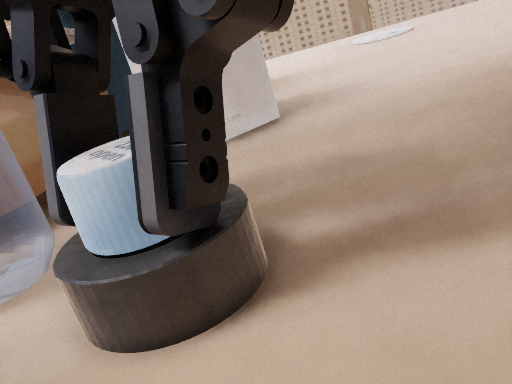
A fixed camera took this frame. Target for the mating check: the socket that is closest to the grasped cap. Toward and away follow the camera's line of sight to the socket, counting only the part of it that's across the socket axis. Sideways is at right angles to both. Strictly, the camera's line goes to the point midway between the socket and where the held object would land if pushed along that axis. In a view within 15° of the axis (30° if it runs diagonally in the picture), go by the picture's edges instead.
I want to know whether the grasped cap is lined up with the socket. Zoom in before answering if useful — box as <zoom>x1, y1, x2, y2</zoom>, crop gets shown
<zoom>0, 40, 260, 300</zoom>
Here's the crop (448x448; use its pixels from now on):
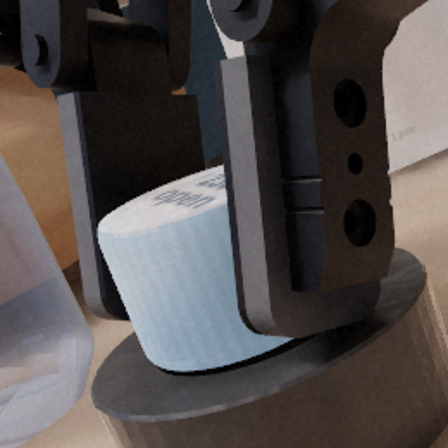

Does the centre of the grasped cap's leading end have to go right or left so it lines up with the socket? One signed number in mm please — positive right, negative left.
2

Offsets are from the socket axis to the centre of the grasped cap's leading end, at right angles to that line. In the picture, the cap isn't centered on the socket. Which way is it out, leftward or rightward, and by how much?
Leftward, 2 mm
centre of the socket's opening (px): [261, 316]
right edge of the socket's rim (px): [362, 275]
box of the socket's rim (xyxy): [154, 267, 365, 376]
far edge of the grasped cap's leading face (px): [238, 286]
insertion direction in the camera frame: [0.27, 0.90, 0.35]
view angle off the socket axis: 70°
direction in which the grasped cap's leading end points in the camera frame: [0.27, 0.89, 0.36]
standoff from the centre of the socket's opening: 1 mm
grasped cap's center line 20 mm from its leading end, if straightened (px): [204, 203]
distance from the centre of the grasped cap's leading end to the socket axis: 2 mm
